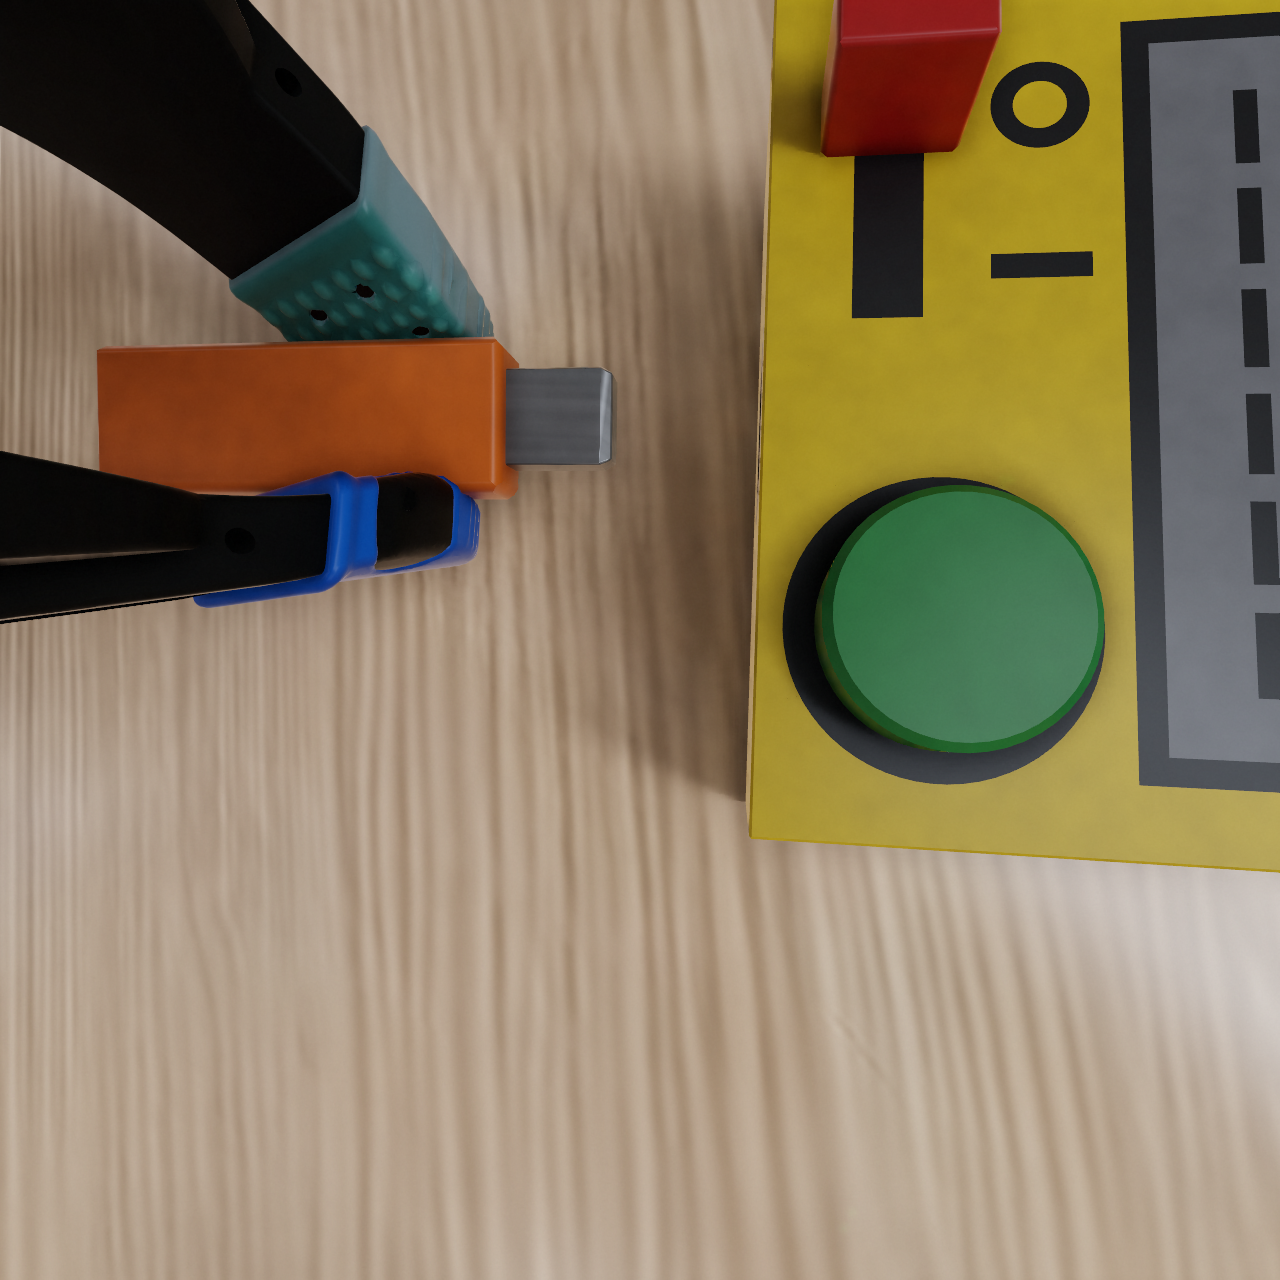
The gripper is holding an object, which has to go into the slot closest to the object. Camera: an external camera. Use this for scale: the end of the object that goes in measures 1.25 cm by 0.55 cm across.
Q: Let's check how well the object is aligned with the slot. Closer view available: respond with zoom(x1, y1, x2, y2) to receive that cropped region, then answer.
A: zoom(220, 120, 810, 710)
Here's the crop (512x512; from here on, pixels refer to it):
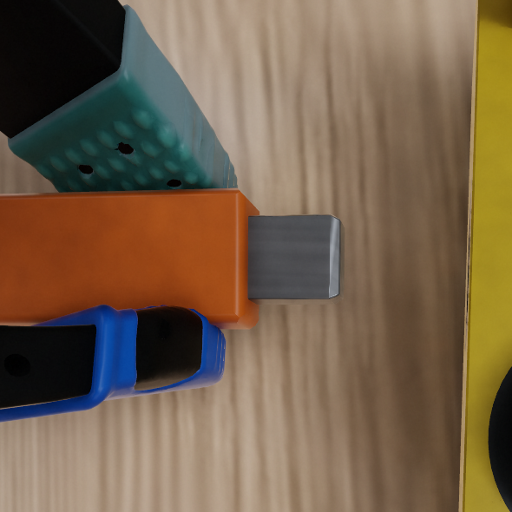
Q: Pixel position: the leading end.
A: (342, 260)
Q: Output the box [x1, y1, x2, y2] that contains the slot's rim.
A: [466, 212, 470, 322]
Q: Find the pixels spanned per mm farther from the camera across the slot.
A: 0.1
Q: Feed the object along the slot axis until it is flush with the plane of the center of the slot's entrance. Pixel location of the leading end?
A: (469, 259)
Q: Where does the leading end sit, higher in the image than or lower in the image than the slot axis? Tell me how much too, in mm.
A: 1.4 mm higher
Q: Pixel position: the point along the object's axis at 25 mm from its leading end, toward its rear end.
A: (184, 262)
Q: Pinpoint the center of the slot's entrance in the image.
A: (468, 269)
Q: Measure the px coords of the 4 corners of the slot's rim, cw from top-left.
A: (470, 212), (467, 307), (466, 322), (469, 234)
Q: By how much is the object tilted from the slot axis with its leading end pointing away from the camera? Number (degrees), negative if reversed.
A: 0
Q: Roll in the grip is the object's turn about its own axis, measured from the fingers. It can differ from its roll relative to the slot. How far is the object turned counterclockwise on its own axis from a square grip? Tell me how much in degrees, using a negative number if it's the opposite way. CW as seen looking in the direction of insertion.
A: -11
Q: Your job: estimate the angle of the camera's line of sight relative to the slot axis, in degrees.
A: 89
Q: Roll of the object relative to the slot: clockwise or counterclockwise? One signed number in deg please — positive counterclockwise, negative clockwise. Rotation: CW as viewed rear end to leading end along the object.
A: -10
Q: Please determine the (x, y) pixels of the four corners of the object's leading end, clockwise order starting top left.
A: (340, 213), (346, 223), (344, 304), (339, 298)
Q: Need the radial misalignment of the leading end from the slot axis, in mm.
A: 4.5
